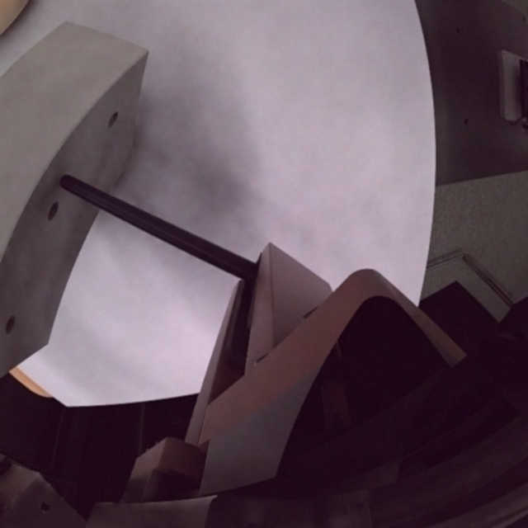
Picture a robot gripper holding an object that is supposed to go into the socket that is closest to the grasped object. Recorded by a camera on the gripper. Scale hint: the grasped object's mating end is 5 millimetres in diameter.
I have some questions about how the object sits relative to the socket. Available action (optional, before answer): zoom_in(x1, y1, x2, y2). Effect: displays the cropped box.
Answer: zoom_in(0, 90, 140, 230)
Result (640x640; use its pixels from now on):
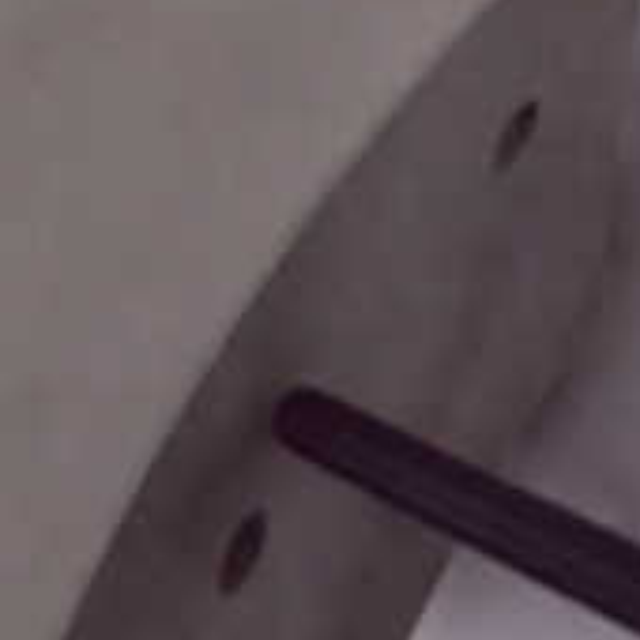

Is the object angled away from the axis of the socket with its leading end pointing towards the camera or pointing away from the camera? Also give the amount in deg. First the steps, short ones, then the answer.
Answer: If it were straight, the object would be seen about 66° from end-on
It's seen about 69° from end-on
Its back end leans 69 - 66 = 3° away from the camera, so its leading end points towards the camera
Final answer: 3 degrees towards

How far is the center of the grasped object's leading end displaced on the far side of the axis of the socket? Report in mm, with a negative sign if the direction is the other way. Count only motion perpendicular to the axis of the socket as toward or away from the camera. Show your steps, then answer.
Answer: Leading end at (278, 407), socket at (244, 552)
Gap along the axis ≈ 0.3 mm
Pushed straight in, it lands at (274, 405)
Its miss has a component of 35.6 px towards the camera
Scale that way ≈ 5.71 px/mm
Offset = 35.6 / 5.71 = 6.2 mm
Final answer: -6.2

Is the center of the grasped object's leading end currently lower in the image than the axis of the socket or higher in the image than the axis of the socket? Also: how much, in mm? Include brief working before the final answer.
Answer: Leading end at (278, 407), socket at (244, 552)
Gap along the axis ≈ 0.3 mm
Pushed straight in, it lands at (274, 405)
Its miss has a component of 144.9 px up in the image
Scale that way ≈ 16.16 px/mm
Offset = 144.9 / 16.16 = 9.0 mm
Final answer: 9.0 mm higher
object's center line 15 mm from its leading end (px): (475, 506)
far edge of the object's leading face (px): (286, 413)
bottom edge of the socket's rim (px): (225, 596)
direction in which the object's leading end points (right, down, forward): [-0.79, -0.40, -0.47]
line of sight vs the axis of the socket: 67 degrees
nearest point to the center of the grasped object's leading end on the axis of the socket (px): (248, 554)
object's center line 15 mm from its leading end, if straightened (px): (473, 503)
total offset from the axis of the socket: 10.9 mm
